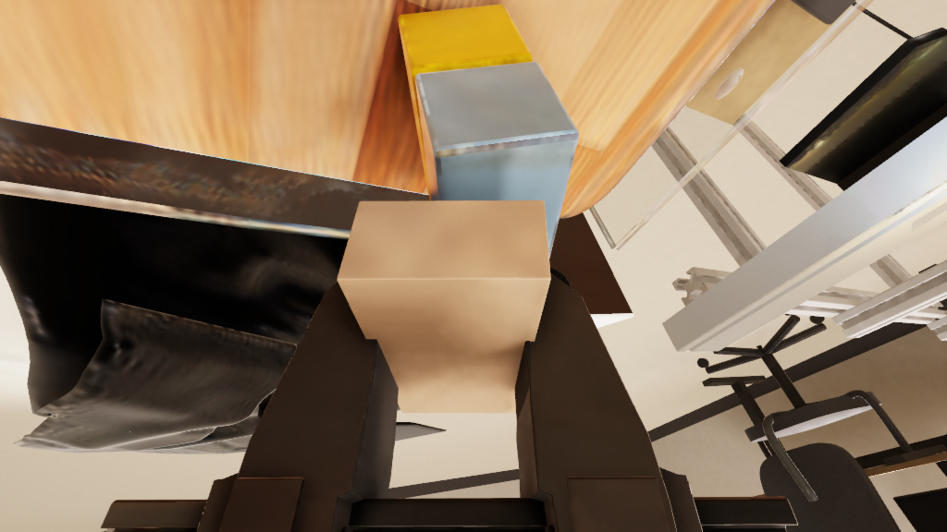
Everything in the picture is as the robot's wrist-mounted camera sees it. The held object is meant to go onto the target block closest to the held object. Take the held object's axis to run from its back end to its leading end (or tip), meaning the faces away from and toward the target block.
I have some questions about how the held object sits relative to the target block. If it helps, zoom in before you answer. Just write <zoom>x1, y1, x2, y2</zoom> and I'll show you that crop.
<zoom>180, 12, 700, 532</zoom>
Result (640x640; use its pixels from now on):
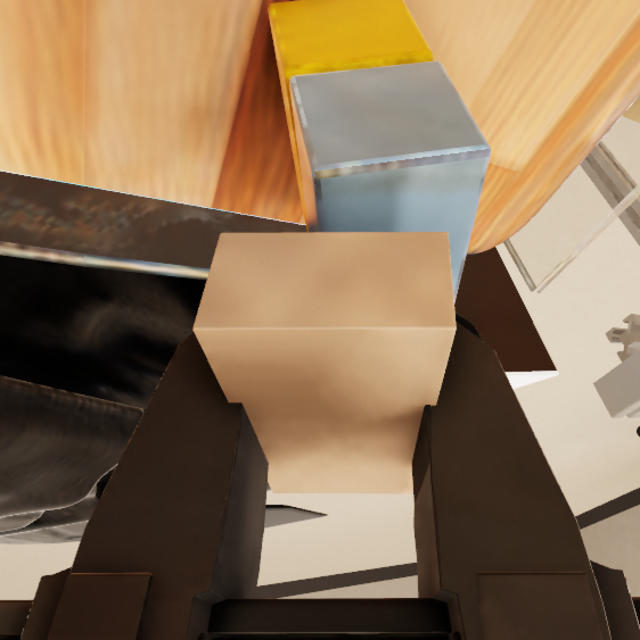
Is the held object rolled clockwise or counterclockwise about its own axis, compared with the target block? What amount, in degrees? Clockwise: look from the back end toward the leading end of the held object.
0 degrees
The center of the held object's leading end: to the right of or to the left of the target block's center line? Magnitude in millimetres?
Left, 12.9 mm
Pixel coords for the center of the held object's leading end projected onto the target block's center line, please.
(415, 348)
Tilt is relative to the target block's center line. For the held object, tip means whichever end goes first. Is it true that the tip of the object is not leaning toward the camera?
Yes
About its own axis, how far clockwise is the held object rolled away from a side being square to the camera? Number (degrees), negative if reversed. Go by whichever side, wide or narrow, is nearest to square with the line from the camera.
-3
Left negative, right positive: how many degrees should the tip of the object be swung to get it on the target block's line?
-12°
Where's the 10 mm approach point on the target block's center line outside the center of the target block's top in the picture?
(408, 325)
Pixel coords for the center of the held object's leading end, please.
(342, 354)
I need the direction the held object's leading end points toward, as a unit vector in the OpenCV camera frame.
[0.01, -0.80, 0.59]
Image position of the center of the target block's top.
(395, 285)
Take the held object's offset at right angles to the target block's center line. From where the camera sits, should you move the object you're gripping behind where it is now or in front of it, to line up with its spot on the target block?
Behind
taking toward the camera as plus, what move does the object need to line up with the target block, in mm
-4.6 mm
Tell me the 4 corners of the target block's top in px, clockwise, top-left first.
(310, 171), (496, 146), (445, 351), (332, 371)
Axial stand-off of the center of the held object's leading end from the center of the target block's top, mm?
15.2 mm
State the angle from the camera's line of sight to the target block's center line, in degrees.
53 degrees
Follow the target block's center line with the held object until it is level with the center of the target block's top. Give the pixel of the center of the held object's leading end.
(328, 288)
